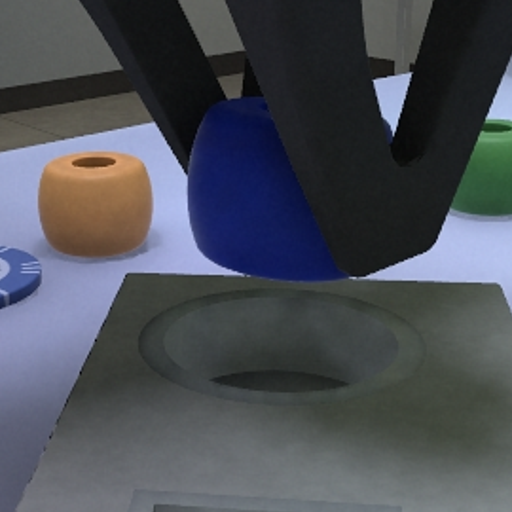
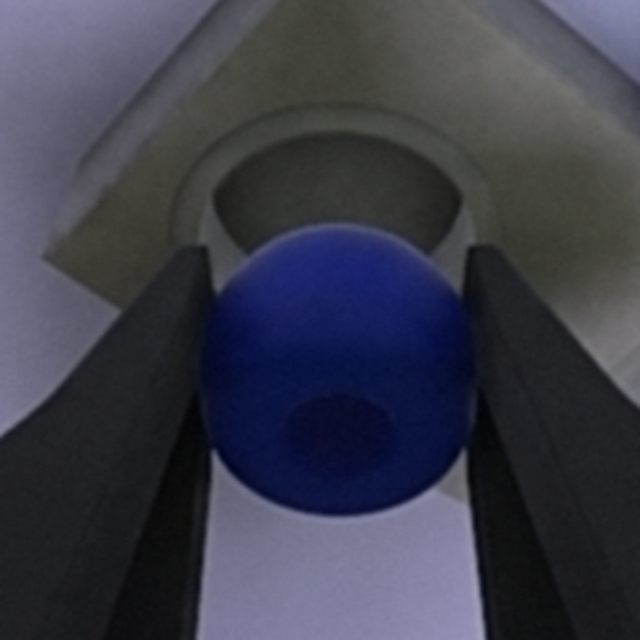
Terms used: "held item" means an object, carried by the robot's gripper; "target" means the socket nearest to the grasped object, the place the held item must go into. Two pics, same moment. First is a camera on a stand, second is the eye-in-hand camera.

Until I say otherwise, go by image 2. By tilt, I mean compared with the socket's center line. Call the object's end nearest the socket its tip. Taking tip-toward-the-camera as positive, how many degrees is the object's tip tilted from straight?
-6 degrees

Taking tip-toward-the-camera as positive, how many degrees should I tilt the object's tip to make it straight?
6 degrees

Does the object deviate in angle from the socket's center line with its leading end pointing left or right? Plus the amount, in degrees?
0°

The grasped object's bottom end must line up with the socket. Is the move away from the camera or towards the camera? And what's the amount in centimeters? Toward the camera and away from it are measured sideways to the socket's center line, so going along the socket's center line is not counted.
0.02 cm away
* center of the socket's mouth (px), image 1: (279, 340)
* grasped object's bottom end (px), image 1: (283, 259)
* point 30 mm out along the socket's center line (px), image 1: (282, 136)
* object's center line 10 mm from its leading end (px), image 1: (290, 189)
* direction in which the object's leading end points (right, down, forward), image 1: [-0.06, 0.96, 0.28]
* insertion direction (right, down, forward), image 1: [0.03, 0.95, 0.33]
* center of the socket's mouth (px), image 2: (336, 247)
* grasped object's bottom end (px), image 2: (338, 312)
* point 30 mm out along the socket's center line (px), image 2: (335, 428)
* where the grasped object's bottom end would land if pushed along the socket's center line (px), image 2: (338, 246)
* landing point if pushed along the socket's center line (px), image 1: (281, 340)
